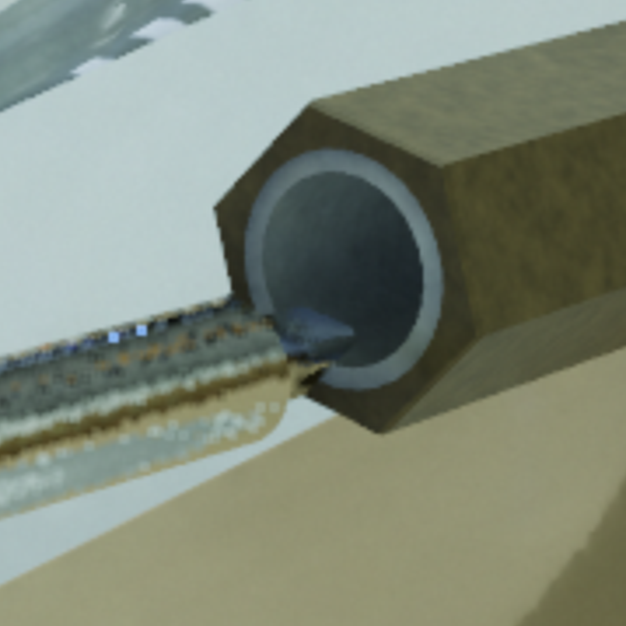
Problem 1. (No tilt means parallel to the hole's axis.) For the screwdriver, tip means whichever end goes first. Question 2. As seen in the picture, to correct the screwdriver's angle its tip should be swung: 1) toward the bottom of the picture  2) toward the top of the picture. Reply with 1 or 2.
2

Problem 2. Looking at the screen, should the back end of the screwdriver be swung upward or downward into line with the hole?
downward

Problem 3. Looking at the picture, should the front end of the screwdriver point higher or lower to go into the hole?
higher

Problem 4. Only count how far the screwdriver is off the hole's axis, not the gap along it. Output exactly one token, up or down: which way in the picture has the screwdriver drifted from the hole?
down

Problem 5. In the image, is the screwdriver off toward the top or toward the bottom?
Bottom

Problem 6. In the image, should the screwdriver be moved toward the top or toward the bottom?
Top

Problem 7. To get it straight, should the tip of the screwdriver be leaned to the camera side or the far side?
Lean it 3° to the far side.

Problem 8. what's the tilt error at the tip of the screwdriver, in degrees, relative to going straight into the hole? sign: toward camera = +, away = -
+3°

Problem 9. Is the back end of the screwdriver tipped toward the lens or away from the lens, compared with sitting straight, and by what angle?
Away from the lens, 3°
